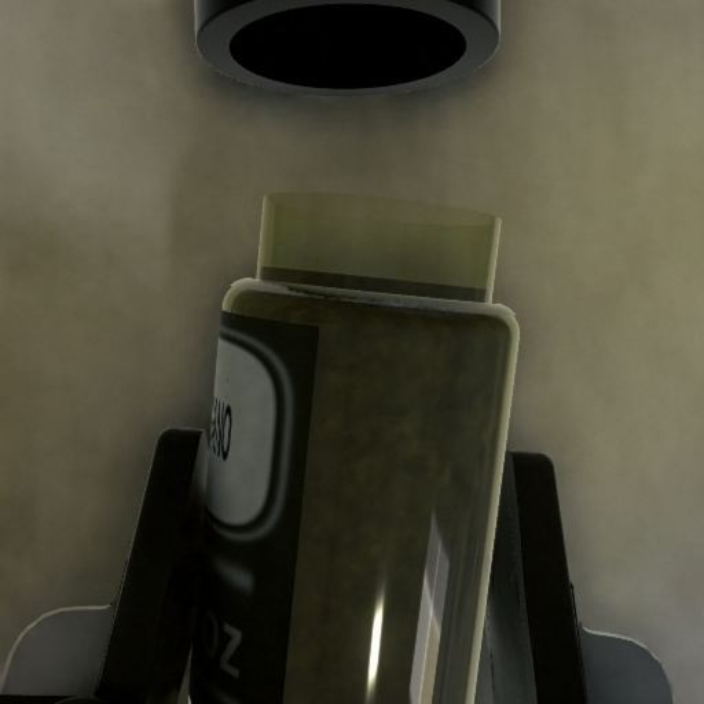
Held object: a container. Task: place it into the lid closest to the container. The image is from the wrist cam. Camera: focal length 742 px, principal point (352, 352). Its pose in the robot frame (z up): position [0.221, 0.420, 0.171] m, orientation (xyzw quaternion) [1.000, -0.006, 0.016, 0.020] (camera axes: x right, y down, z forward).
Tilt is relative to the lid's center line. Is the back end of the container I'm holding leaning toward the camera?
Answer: No.
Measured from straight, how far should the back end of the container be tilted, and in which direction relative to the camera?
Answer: 3°, toward the camera
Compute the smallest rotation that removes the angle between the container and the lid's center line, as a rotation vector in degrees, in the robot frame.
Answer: [-3, 0, 6]
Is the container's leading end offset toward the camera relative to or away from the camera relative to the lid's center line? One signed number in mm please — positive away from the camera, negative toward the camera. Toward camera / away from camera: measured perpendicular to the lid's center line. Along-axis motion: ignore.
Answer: -3
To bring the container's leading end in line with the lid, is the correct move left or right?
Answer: Left
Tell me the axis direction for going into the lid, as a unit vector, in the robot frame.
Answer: [0.00, 1.00, 0.01]
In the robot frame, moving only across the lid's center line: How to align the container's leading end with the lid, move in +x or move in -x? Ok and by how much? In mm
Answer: 5 mm -x
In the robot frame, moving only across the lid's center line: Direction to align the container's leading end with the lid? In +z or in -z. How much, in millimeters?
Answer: 3 mm -z
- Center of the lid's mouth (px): (347, 52)
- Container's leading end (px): (381, 210)
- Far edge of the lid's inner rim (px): (350, 89)
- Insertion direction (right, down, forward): [-0.01, -1.00, -0.05]
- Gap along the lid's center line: 24 mm
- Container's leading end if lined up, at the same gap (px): (349, 213)
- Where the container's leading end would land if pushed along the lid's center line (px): (380, 45)
